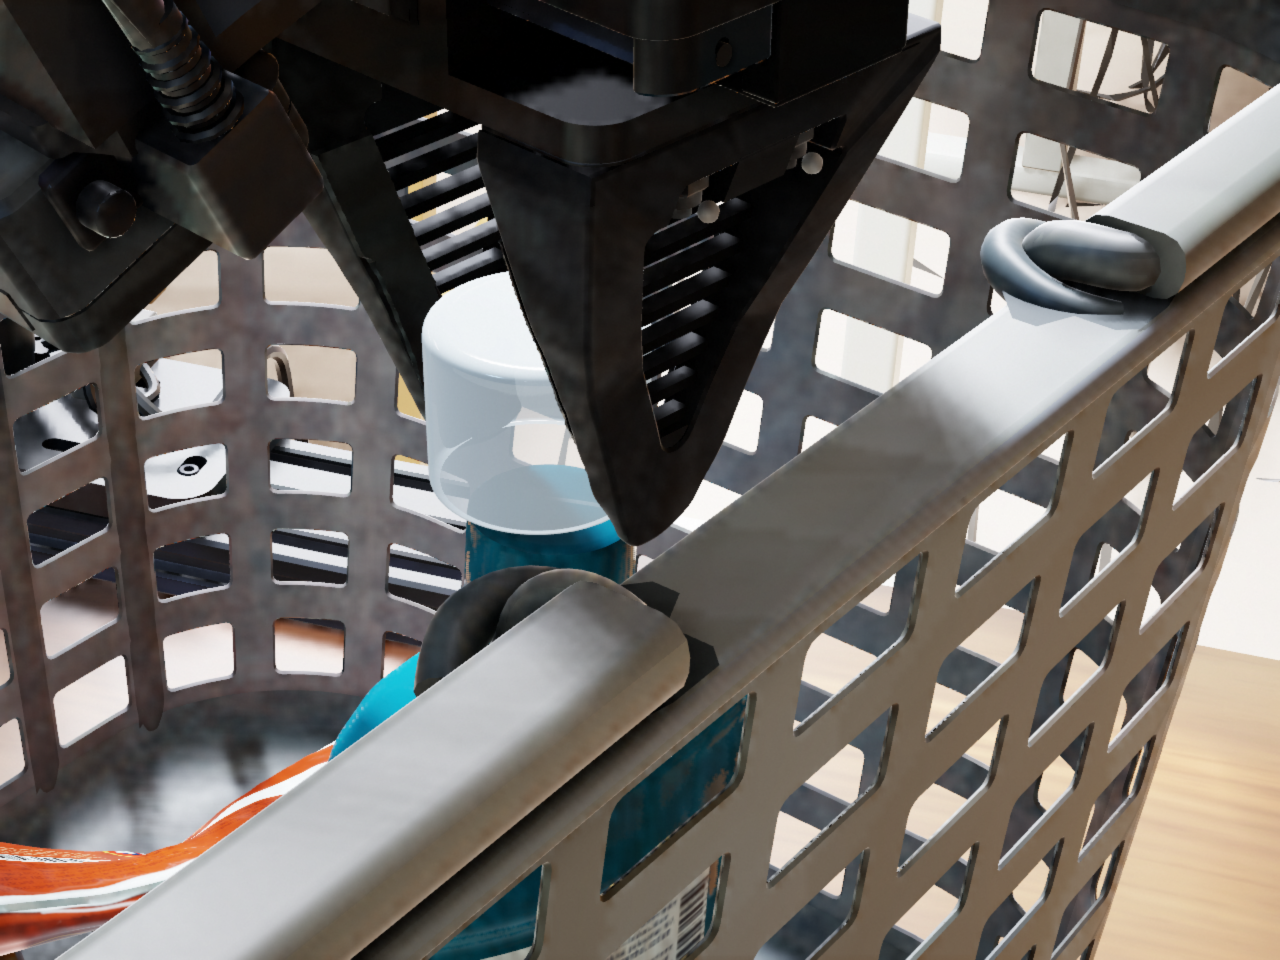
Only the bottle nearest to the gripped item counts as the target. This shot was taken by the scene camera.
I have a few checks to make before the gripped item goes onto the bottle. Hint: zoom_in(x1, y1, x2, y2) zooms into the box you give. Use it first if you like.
zoom_in(400, 250, 730, 580)
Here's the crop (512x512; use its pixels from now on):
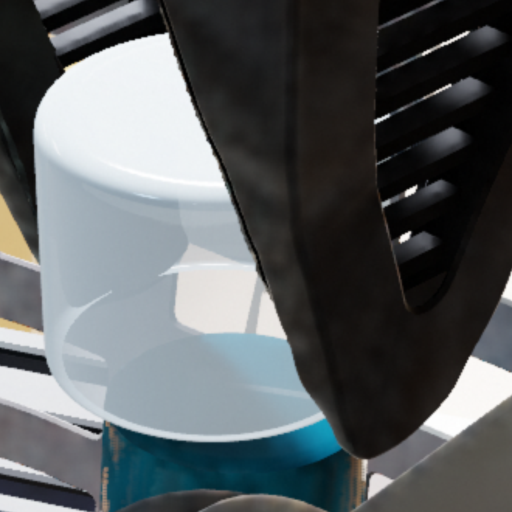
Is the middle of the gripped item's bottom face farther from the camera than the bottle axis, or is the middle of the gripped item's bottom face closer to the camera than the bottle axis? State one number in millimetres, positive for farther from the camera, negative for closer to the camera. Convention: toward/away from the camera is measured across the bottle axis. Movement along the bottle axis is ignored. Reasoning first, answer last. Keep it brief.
Leading end at (215, 349), bottle at (236, 392)
Gap along the axis ≈ 5.0 mm
Pushed straight on, it lands at (213, 393)
Its miss has a component of 1.9 px closer to the camera
Scale that way ≈ 5.38 px/mm
Offset = 1.9 / 5.38 = 0.4 mm
Answer: -0.4
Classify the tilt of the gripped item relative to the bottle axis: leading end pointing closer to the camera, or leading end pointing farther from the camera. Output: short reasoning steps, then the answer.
Leading end at (215, 349)
20 mm back along its center line: (213, 171)
If it were straight, that would be at (222, 168)
The difference has a component of 3.2 px closer to the camera
At about 5.07 px/mm, that's 3.2 / 5.07 = 0.6 mm
Its top leans asin(0.6 / 20) = 2° that way, so its leading end points farther from the camera
Answer: farther
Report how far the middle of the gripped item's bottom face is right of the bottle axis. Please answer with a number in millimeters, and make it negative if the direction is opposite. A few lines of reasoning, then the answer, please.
Leading end at (215, 349), bottle at (236, 392)
Gap along the axis ≈ 5.0 mm
Pushed straight on, it lands at (213, 393)
Its miss has a component of 23.1 px left
Scale that way ≈ 10.25 px/mm
Offset = 23.1 / 10.25 = 2.3 mm
Answer: -2.3
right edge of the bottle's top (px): (369, 397)
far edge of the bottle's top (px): (239, 325)
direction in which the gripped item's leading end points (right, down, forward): [-0.01, 0.84, 0.54]
